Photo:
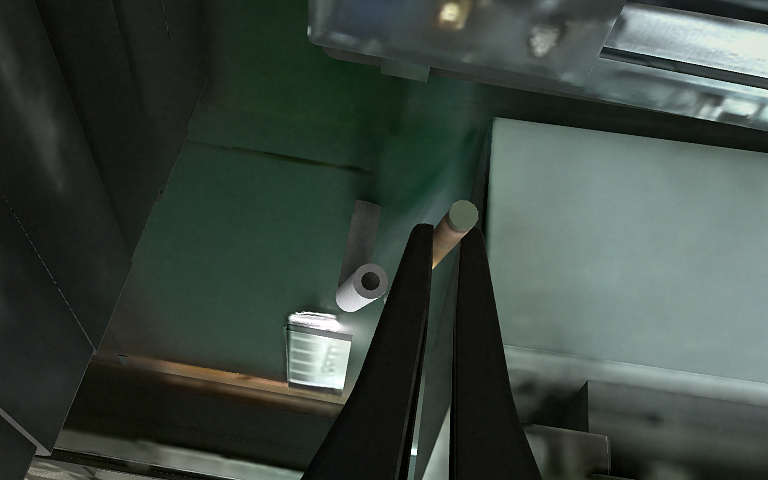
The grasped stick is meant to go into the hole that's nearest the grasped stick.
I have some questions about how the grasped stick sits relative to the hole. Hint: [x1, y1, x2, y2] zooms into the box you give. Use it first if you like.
[330, 250, 430, 350]
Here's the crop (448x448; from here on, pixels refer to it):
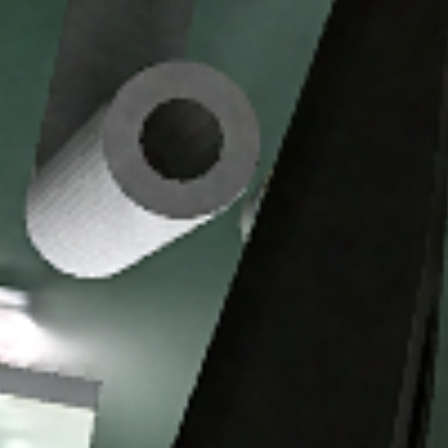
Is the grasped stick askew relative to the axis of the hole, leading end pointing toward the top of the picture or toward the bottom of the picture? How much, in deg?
Hard to tell from this view: probably between 50 deg up and 25 deg down. A closer look or another angle would help.
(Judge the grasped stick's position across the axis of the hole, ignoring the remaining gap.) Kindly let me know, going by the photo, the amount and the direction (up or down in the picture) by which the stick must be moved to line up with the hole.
Up, 6.6 mm
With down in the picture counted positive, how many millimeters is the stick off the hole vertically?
6.6 mm
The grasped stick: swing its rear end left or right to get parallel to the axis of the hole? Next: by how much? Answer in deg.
Hard to tell from this view: somewhere between 46 deg left and 29 deg right. A closer look or another angle would help.
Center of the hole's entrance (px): [181, 139]
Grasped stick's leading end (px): [277, 222]
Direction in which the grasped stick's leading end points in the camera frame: [-0.12, 0.25, 0.96]
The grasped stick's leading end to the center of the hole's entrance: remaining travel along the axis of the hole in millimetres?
Unclear when looking along the axis: about 0 to 16 mm. A look from the side would settle it.
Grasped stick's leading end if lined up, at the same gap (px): [211, 116]
